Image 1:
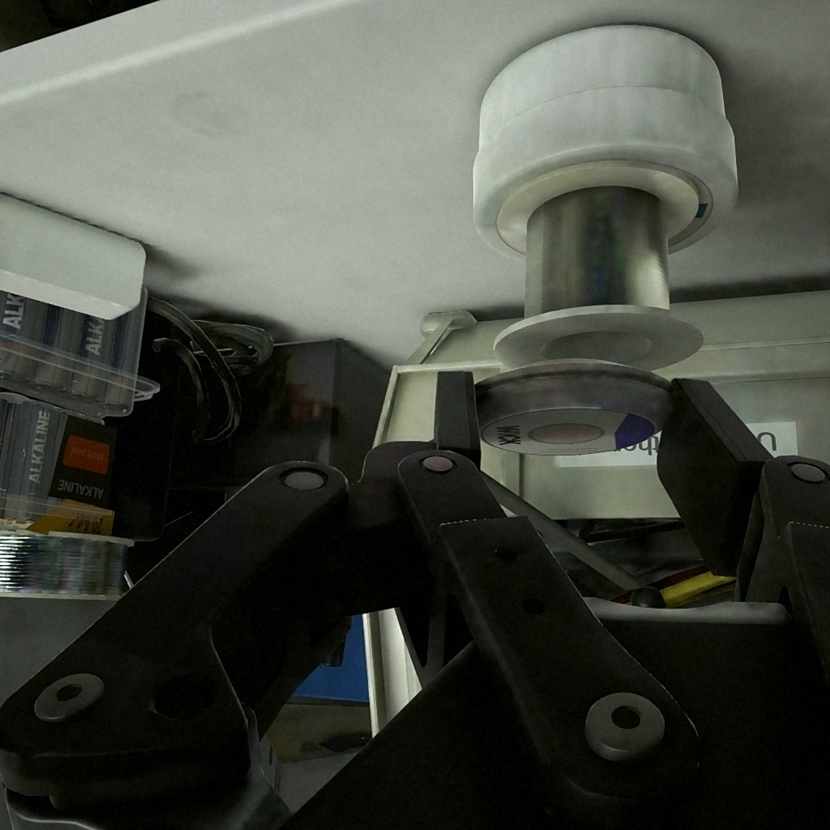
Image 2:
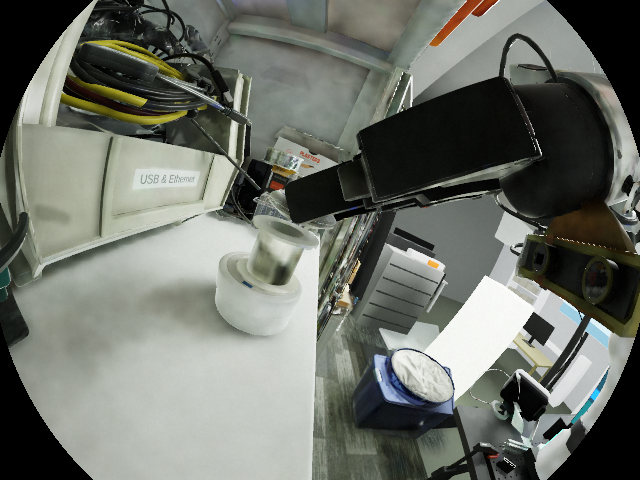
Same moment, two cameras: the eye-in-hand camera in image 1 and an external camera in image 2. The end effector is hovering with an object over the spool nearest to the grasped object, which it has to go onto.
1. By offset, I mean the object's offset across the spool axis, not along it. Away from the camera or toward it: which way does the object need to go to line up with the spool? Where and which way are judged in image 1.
away
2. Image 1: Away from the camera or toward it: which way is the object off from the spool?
toward
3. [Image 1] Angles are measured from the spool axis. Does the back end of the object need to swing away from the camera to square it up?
Yes
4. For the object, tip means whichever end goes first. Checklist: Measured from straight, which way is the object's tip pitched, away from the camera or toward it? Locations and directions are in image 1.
The tip is pitched 4° away from the camera.
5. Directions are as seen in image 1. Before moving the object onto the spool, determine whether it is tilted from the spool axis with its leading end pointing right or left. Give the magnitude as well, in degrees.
left, 2 degrees
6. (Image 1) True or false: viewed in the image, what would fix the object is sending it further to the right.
True
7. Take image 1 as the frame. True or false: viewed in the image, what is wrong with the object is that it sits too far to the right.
False
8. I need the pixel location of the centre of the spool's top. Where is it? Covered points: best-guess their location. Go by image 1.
(596, 350)
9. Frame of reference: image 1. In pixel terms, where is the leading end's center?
(565, 381)
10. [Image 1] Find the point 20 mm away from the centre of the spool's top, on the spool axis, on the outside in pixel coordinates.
(597, 442)
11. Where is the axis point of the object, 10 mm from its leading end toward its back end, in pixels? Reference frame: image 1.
(567, 427)
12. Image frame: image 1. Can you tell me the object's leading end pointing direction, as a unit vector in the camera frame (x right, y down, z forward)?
[0.02, -0.95, 0.30]
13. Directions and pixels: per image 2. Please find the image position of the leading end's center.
(298, 218)
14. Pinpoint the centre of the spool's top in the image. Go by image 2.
(286, 228)
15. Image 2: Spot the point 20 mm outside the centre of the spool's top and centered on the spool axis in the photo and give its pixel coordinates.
(298, 197)
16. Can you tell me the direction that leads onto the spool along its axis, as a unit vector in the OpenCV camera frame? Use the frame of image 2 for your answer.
[-0.38, 0.90, 0.23]
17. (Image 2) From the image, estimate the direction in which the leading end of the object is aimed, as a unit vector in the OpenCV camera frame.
[-0.43, 0.86, 0.27]
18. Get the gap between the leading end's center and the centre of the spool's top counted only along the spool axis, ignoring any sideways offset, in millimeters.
7.7 mm
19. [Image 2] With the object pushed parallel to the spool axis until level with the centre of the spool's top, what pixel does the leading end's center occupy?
(294, 229)
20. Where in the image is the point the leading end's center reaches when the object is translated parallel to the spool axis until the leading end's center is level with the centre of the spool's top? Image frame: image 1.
(565, 346)
